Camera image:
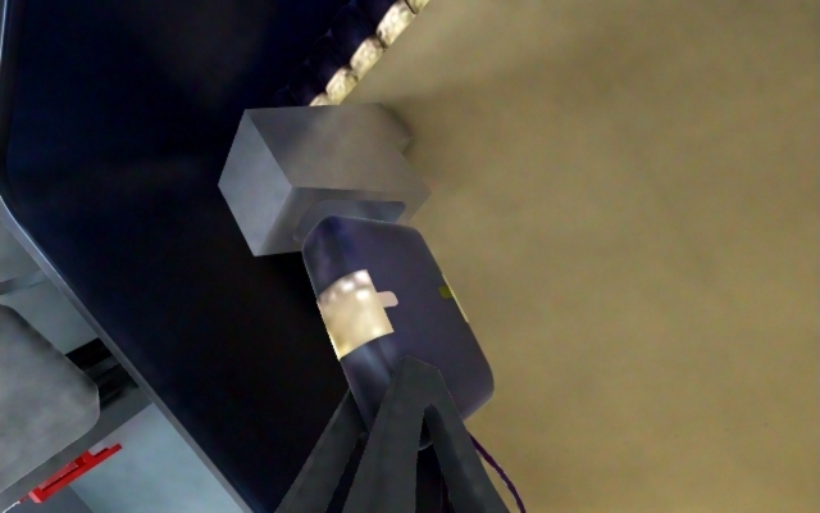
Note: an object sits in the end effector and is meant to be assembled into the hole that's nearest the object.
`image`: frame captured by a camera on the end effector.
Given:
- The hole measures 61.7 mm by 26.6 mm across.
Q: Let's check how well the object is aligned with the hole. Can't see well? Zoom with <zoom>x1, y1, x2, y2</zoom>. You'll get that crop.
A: <zoom>170, 80, 520, 430</zoom>
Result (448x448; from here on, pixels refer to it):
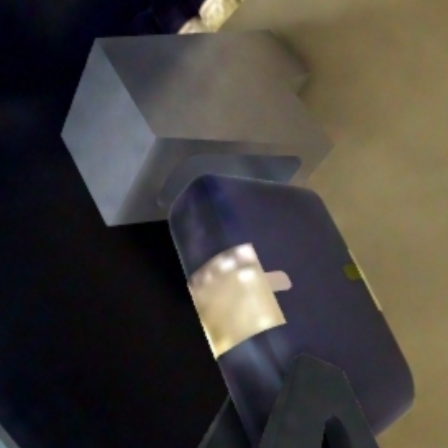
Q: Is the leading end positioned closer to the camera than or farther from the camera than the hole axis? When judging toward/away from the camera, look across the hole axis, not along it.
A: closer
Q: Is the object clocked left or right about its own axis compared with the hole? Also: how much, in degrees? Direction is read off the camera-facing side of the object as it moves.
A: 5 degrees right
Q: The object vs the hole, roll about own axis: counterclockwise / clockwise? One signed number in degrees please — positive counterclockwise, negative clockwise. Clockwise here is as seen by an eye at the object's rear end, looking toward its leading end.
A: -5
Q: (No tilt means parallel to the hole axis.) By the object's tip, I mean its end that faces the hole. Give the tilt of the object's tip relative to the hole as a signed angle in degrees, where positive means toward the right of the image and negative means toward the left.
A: +8°
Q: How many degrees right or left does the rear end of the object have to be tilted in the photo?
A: 8° right.
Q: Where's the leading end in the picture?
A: (244, 190)
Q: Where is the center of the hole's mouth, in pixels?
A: (237, 180)
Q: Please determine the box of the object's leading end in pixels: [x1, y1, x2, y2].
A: [170, 166, 305, 208]
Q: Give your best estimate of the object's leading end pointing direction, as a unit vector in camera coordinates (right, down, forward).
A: [-0.41, -0.84, 0.35]
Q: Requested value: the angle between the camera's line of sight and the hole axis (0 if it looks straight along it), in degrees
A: 61
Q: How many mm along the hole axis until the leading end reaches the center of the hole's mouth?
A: 9.5 mm
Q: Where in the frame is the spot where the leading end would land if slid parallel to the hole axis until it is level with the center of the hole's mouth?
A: (231, 170)
